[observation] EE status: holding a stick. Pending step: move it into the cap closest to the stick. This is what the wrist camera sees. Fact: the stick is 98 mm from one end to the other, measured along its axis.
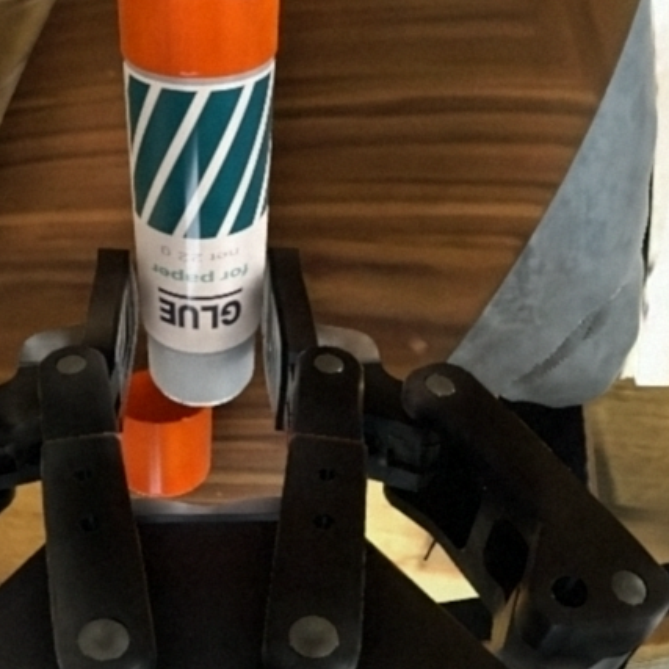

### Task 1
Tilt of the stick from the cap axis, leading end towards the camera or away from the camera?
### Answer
away
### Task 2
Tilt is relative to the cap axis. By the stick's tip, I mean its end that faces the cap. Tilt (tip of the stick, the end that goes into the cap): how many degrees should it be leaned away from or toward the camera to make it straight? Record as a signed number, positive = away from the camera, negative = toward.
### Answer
-13°
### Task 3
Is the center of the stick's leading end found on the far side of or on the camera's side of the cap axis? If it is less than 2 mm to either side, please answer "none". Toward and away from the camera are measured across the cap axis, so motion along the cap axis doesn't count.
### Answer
camera's side
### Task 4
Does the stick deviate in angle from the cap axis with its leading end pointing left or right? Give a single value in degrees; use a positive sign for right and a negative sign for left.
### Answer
1
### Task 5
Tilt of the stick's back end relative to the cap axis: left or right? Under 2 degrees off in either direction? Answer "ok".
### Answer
ok
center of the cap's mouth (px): [160, 394]
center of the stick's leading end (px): [201, 374]
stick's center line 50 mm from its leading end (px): [199, 196]
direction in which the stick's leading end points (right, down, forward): [0.01, 0.67, 0.75]
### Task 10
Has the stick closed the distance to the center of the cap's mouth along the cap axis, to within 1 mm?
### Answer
no
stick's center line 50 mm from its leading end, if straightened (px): [202, 172]
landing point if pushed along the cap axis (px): [201, 432]
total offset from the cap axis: 20.1 mm
